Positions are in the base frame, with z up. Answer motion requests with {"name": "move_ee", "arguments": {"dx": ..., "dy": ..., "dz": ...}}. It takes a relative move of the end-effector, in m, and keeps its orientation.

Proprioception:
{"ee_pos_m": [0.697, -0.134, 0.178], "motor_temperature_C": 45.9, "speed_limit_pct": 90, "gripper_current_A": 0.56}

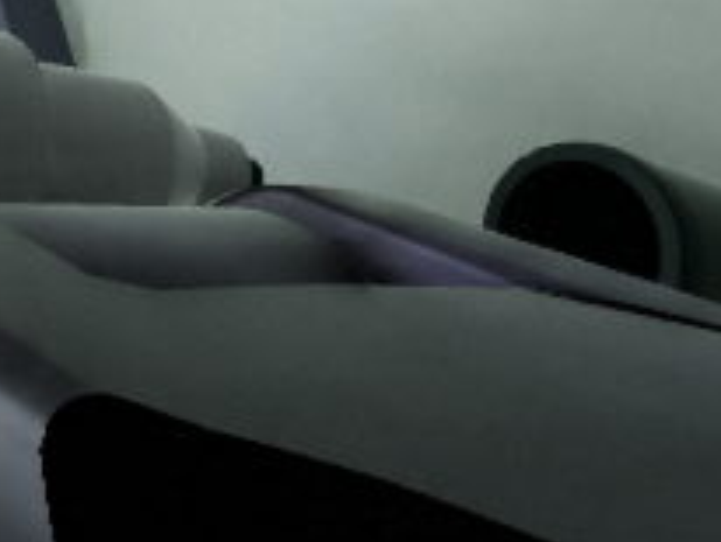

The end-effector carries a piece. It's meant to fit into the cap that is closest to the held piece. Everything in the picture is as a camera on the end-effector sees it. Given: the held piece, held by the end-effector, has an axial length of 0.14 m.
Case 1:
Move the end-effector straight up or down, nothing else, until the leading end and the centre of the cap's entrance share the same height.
{"name": "move_ee", "arguments": {"dx": 0.000, "dy": 0.000, "dz": -0.017}}
